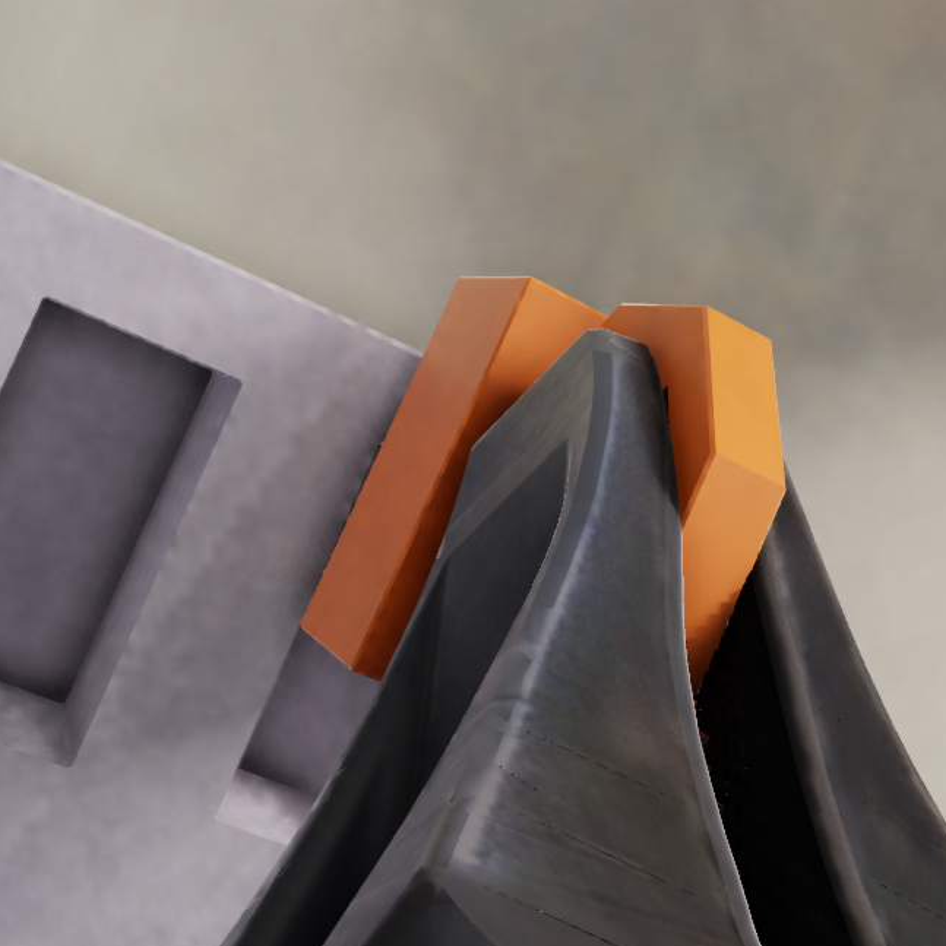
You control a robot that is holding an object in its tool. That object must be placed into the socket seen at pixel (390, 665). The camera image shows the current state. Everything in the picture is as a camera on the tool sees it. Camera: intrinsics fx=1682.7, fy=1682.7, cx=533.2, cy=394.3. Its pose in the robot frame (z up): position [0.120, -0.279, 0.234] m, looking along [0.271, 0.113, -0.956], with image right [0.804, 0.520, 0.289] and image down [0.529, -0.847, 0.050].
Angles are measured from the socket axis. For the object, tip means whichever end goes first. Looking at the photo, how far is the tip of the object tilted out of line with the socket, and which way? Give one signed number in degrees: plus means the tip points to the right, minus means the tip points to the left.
-4°

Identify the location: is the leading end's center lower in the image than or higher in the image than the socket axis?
higher

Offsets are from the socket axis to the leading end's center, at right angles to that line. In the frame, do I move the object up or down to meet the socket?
down

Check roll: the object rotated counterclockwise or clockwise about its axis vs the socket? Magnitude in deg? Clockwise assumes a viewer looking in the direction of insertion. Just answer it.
1 degree clockwise

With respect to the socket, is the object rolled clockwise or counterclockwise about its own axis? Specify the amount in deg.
1 degree clockwise

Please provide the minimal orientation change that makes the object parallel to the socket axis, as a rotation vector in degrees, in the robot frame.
[2, -4, 0]

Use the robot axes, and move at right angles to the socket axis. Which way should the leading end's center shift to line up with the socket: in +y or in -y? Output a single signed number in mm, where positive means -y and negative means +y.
20.2

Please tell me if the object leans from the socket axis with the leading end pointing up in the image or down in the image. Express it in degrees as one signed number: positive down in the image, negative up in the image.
-1

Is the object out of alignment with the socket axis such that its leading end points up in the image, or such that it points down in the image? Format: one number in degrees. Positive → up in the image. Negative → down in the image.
1

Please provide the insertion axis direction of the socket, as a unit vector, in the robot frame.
[0.00, 0.00, -1.00]

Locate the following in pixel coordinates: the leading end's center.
(453, 483)

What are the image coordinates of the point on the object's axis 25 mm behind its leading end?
(538, 514)

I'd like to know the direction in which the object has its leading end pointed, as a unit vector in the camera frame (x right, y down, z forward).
[-0.36, -0.06, 0.93]

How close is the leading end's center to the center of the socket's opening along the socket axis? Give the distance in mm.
7.8 mm

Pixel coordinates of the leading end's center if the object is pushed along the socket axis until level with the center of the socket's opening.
(436, 476)

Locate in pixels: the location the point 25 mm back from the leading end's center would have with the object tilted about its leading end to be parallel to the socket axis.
(520, 510)
